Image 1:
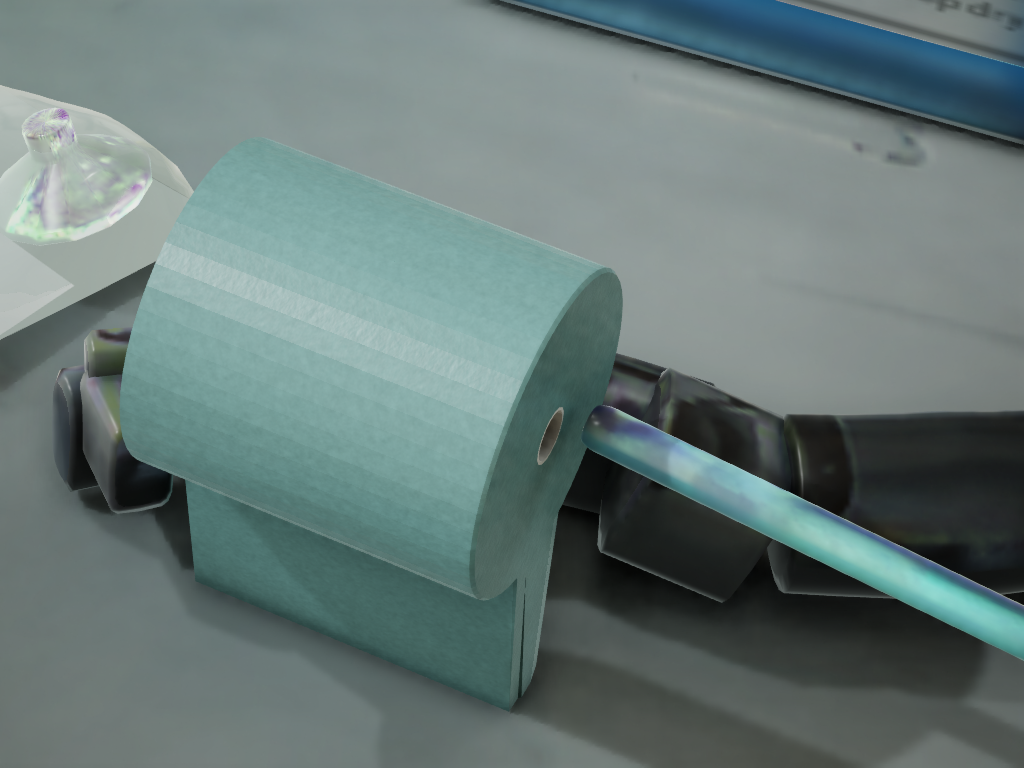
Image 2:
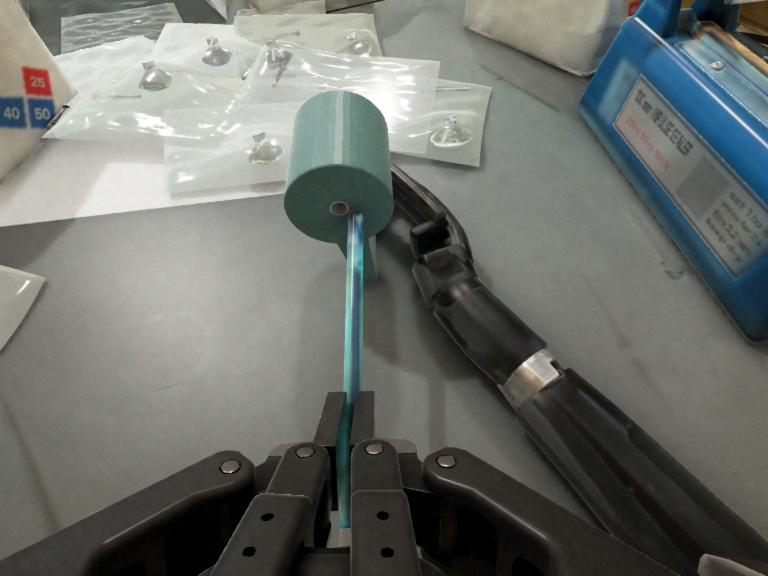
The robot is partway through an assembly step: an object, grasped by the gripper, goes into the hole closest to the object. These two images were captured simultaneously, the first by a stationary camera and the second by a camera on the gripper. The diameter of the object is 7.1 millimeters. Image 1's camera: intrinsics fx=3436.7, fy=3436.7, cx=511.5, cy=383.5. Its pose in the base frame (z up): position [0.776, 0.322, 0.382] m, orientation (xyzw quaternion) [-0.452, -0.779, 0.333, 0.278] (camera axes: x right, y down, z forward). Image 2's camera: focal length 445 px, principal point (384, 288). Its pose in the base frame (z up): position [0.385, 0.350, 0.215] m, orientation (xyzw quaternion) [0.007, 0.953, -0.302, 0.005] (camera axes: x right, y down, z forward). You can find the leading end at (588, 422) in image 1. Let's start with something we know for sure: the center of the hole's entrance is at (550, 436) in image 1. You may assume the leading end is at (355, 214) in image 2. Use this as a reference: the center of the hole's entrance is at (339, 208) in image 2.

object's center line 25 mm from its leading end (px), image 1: (739, 495)
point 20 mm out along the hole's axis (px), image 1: (675, 485)
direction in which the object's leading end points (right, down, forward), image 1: [-0.88, -0.43, 0.21]
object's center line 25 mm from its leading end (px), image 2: (355, 257)
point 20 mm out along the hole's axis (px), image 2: (338, 240)
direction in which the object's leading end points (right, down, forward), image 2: [-0.02, -0.86, 0.51]
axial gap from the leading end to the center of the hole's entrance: 3.1 mm
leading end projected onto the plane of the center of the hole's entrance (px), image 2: (355, 210)
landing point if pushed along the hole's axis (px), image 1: (570, 415)

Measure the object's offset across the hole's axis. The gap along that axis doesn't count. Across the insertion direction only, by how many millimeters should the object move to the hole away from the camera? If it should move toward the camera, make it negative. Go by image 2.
-0.8 mm

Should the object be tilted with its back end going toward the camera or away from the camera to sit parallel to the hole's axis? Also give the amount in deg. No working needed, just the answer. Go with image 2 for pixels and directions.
5° toward

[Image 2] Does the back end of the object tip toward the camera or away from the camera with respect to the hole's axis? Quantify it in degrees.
5° away

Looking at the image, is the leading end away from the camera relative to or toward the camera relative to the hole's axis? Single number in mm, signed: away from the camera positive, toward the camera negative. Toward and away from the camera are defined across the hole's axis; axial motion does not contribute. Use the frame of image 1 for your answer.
6.9

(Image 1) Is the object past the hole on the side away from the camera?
Yes

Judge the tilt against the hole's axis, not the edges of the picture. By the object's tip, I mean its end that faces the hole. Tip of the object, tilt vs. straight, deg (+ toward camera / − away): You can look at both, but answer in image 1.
2°

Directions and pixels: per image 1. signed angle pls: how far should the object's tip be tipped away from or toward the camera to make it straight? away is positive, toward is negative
+2°
